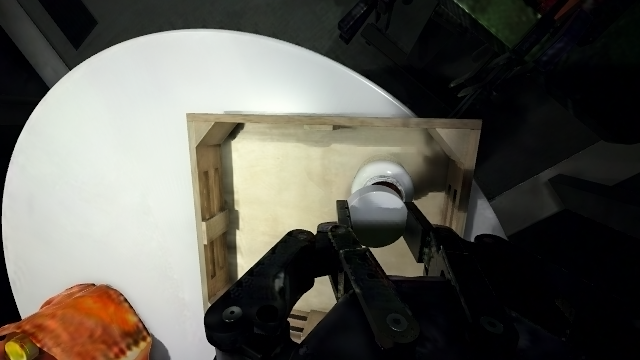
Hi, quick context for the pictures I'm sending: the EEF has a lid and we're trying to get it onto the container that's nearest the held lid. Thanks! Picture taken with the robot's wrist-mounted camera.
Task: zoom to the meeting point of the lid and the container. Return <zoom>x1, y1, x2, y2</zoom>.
<zoom>300, 120, 430, 250</zoom>
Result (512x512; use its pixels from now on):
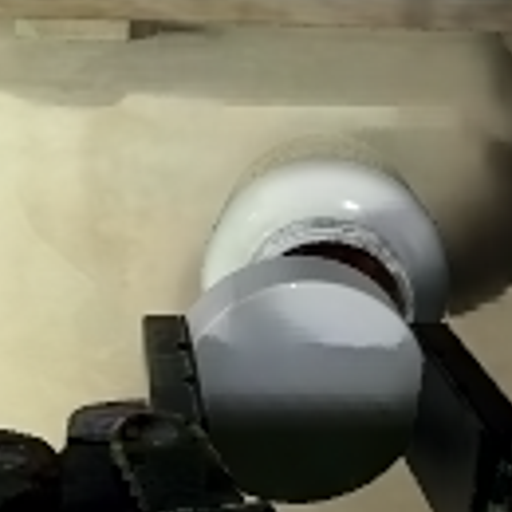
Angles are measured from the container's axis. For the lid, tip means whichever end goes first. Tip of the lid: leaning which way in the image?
Left
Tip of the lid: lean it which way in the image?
Right
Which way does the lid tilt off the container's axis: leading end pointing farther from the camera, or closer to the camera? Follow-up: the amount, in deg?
Closer, 7.1 degrees
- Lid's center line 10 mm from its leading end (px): (301, 394)
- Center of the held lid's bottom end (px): (290, 366)
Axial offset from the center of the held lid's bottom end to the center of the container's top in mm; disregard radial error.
Unclear at this size: about 31 to 54 mm. A closer look would settle it.
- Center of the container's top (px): (324, 314)
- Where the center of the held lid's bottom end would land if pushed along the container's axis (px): (292, 297)
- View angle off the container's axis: 16.8 degrees
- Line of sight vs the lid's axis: 28.2 degrees
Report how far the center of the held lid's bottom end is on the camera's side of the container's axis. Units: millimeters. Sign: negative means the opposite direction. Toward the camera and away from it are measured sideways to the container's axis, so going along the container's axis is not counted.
4
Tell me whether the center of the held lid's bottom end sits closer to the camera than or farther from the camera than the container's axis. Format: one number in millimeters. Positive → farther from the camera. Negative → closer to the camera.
-4
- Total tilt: 12.6 degrees
